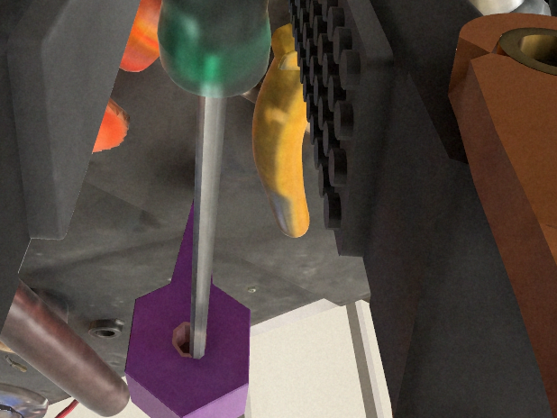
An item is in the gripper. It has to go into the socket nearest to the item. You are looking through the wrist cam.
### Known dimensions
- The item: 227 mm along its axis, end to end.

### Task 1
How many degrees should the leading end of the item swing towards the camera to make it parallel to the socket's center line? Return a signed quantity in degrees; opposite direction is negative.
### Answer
-3
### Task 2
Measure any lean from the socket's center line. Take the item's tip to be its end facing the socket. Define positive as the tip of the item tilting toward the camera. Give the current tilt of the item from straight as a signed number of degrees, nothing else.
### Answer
3
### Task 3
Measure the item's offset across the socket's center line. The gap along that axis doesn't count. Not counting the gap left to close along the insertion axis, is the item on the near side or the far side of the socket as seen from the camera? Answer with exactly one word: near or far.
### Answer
near
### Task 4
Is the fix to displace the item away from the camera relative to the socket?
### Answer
Yes
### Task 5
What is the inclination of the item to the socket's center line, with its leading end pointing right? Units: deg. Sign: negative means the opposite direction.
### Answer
-1
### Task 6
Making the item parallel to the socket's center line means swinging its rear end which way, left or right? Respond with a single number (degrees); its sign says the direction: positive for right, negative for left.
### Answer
-1
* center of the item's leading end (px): (197, 352)
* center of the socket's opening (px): (189, 339)
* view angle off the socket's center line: 19 deg
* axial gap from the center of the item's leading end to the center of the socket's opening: 2.1 mm
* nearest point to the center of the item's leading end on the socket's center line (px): (189, 336)
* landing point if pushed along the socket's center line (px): (197, 354)
